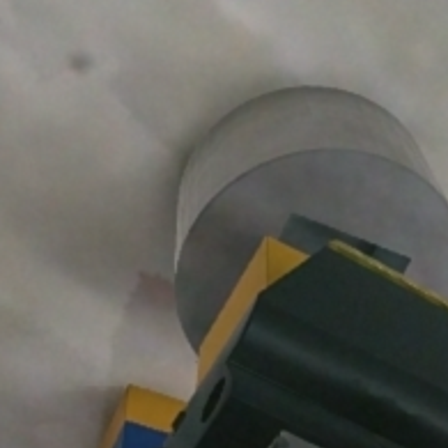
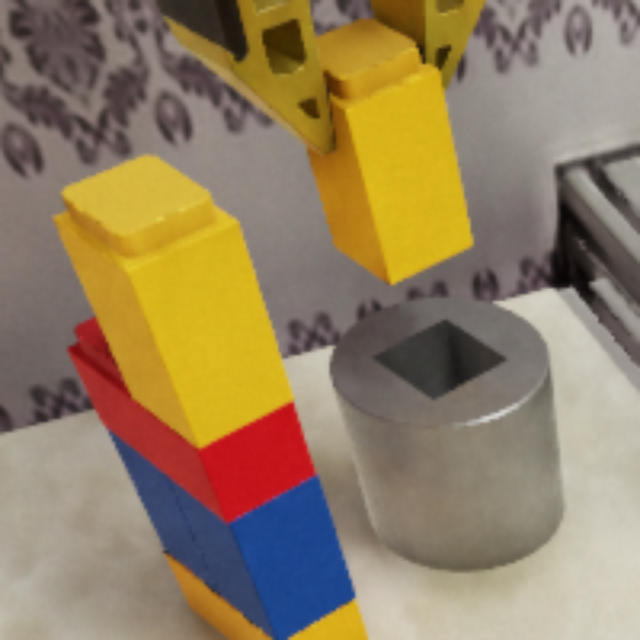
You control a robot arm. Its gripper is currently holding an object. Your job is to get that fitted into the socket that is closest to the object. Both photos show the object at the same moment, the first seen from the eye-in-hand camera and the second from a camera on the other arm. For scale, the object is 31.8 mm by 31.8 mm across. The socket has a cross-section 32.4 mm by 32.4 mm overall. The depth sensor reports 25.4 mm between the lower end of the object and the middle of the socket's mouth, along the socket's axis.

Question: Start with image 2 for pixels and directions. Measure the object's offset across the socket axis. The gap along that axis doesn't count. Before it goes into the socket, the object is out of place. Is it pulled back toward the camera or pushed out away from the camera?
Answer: Pushed out
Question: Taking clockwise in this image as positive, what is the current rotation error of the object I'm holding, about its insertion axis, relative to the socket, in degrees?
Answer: +4°
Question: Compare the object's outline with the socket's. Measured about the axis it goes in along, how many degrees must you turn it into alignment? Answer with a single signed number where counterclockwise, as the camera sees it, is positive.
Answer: +4 degrees
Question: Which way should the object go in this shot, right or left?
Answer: It should go right.
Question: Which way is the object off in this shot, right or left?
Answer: It's off to the left.
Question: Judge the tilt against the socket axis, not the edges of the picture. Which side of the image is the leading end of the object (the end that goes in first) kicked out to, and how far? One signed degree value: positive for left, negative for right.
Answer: -3°
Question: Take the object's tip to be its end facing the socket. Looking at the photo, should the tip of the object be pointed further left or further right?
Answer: It should be pointed further left.
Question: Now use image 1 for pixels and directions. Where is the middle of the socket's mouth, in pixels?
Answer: (324, 291)
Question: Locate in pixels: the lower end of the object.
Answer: (296, 323)
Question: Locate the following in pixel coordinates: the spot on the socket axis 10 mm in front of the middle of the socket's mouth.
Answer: (328, 311)
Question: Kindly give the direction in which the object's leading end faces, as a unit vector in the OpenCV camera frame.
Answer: [-0.02, -0.53, 0.85]
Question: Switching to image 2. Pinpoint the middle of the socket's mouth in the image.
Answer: (439, 358)
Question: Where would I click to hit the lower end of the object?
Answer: (403, 246)
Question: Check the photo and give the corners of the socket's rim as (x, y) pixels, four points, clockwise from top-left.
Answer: (370, 357), (445, 318), (508, 359), (433, 400)
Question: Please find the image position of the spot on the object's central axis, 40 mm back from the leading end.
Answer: (358, 62)
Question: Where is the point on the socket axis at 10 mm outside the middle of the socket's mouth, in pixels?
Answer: (432, 322)
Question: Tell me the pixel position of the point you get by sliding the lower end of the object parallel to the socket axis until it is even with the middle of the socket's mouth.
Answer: (423, 342)
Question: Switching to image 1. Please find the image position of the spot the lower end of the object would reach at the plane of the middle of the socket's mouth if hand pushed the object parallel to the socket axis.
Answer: (287, 270)
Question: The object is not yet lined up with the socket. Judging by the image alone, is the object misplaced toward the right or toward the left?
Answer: Toward the left
